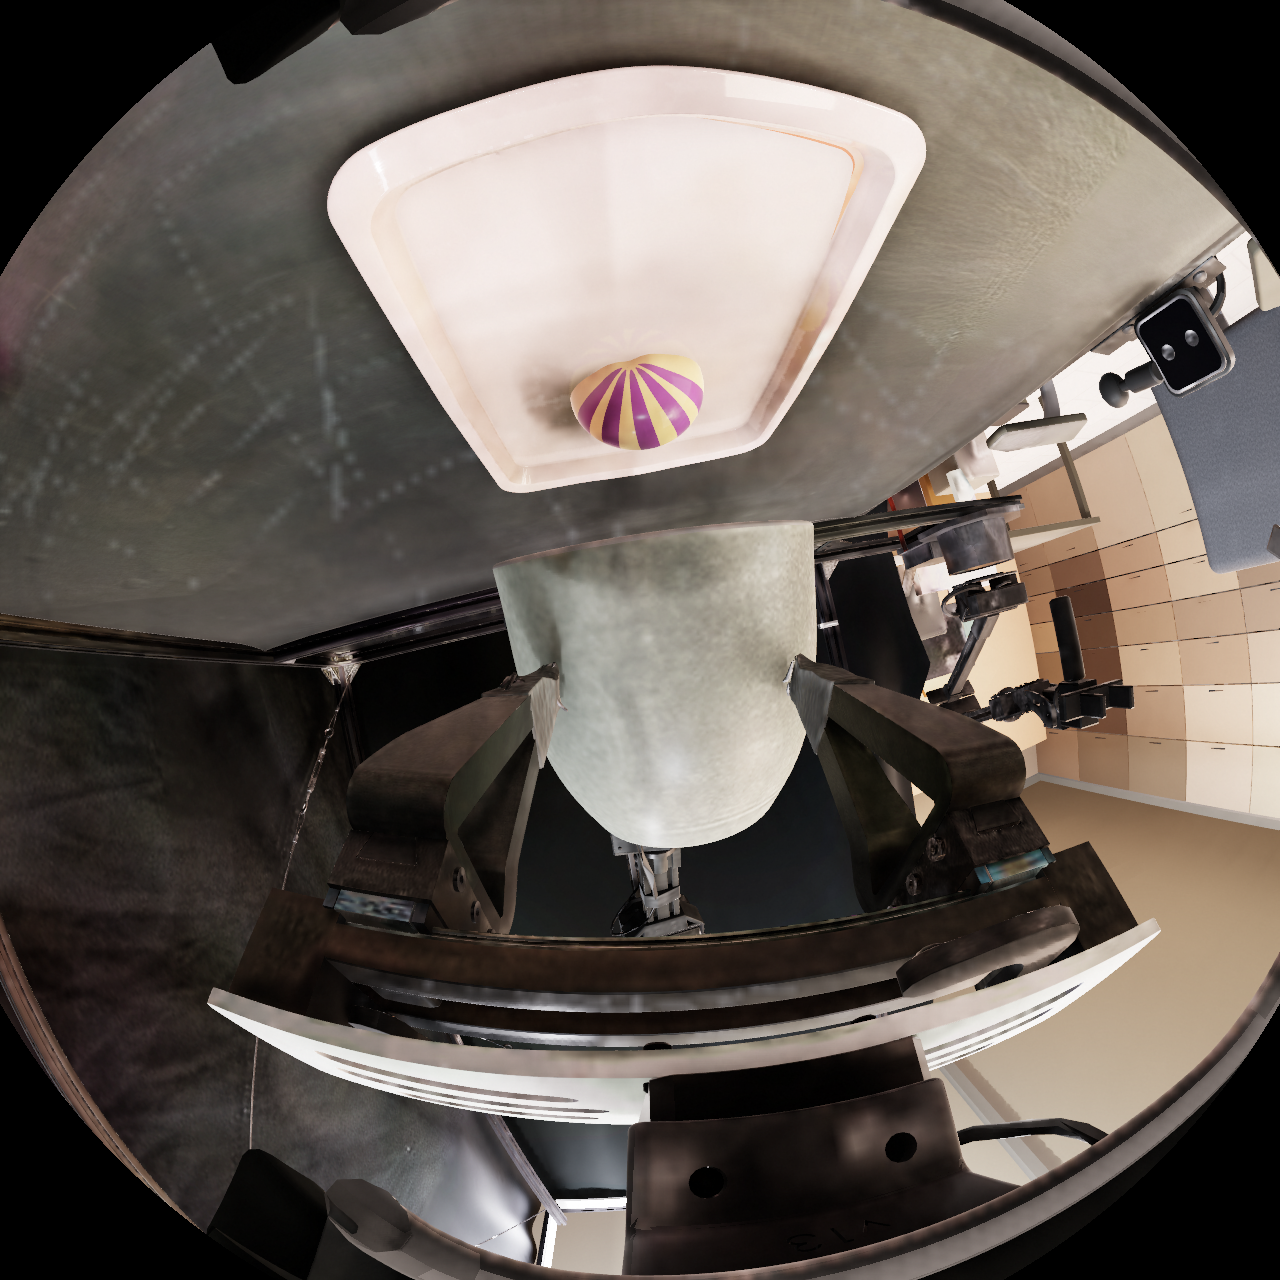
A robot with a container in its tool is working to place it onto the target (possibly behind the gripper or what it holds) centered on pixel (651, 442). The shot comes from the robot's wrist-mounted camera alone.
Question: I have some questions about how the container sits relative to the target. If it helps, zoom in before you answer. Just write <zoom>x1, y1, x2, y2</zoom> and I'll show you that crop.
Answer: <zoom>410, 270, 900, 760</zoom>
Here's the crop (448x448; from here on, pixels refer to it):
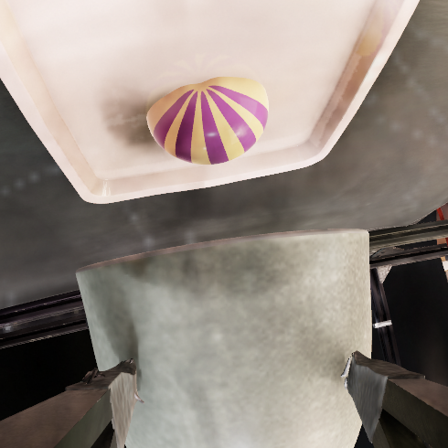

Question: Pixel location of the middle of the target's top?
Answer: [220, 157]

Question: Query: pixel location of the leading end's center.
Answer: [223, 246]

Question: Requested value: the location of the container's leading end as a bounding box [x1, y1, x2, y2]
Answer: [76, 226, 367, 267]

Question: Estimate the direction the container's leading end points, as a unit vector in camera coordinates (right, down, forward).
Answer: [-0.13, -0.98, -0.14]

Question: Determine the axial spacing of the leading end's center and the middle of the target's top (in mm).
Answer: 40.1

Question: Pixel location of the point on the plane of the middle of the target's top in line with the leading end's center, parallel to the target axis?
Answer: [203, 164]

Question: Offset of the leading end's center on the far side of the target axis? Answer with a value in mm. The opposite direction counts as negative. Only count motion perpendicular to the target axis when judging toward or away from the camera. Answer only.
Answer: 2.4

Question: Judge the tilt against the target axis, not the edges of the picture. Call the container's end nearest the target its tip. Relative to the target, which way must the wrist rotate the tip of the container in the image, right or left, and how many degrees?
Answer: Left, 6 degrees

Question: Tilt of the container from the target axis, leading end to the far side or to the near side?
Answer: Near side

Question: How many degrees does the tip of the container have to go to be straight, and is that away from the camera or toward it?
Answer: 12°, away from the camera
